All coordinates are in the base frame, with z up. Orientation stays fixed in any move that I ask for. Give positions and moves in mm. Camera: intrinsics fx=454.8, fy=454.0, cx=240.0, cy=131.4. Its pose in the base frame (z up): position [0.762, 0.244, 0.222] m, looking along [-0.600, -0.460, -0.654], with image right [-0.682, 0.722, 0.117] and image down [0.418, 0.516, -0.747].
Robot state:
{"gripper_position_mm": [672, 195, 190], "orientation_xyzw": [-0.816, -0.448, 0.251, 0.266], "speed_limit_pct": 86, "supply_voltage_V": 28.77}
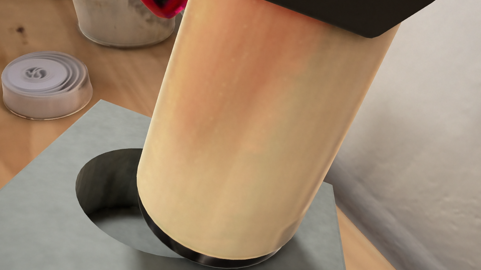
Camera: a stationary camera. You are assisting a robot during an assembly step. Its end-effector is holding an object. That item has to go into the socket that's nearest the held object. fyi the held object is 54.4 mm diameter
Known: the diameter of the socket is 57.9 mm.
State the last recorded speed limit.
86%

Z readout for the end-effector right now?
190

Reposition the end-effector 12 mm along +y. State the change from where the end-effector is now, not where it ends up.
[0, 12, 0]
